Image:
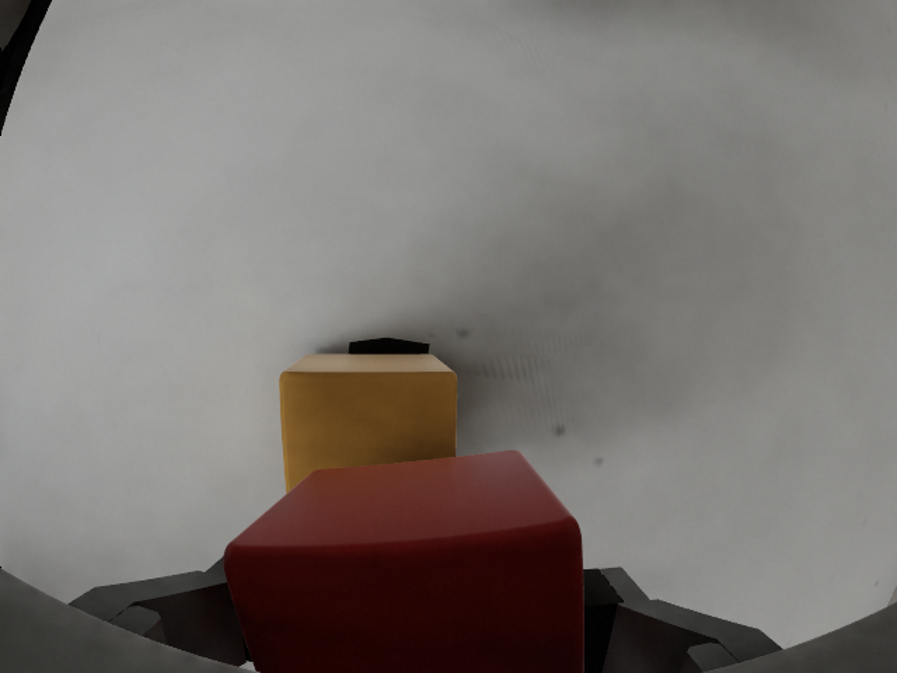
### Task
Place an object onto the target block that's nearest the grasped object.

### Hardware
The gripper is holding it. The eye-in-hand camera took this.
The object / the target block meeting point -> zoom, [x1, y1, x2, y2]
[160, 193, 640, 673]
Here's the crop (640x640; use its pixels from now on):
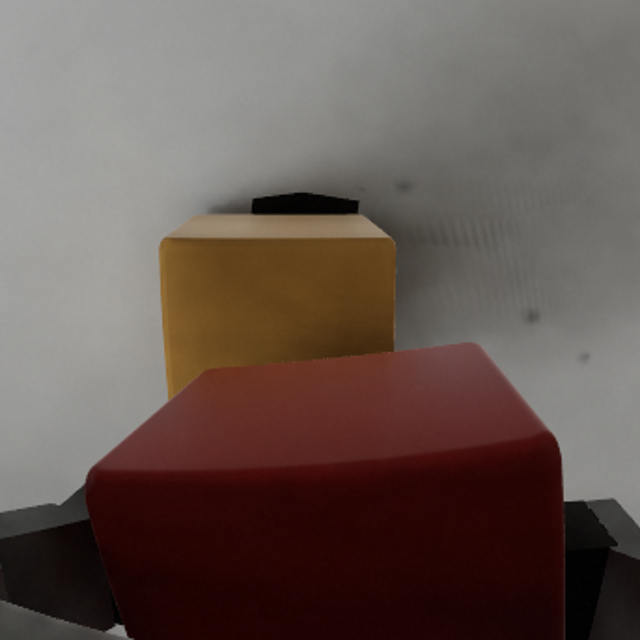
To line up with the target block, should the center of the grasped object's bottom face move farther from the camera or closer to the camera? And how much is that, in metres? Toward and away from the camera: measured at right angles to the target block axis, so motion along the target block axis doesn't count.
0.0169 m closer
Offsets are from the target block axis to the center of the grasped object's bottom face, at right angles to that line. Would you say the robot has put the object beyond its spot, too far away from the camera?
Yes
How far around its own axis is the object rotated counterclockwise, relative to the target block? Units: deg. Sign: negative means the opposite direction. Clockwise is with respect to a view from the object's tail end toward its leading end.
7
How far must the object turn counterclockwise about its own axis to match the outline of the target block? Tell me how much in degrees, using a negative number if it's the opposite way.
-7
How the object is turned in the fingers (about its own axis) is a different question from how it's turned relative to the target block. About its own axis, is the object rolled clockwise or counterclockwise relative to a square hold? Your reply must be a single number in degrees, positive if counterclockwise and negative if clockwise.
10
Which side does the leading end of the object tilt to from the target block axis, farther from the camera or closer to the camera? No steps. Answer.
farther
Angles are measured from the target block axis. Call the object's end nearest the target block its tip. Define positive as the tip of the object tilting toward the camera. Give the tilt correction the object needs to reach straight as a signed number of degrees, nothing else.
7
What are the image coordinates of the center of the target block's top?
(279, 356)
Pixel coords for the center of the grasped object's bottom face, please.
(356, 485)
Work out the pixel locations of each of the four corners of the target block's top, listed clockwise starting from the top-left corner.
(156, 237), (398, 238), (393, 455), (173, 459)
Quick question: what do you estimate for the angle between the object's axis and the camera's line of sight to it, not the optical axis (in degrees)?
25
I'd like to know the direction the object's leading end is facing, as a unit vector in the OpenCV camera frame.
[-0.01, 0.04, 1.00]
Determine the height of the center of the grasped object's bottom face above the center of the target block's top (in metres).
0.0248
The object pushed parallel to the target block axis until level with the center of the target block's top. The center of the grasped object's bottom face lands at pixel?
(341, 425)
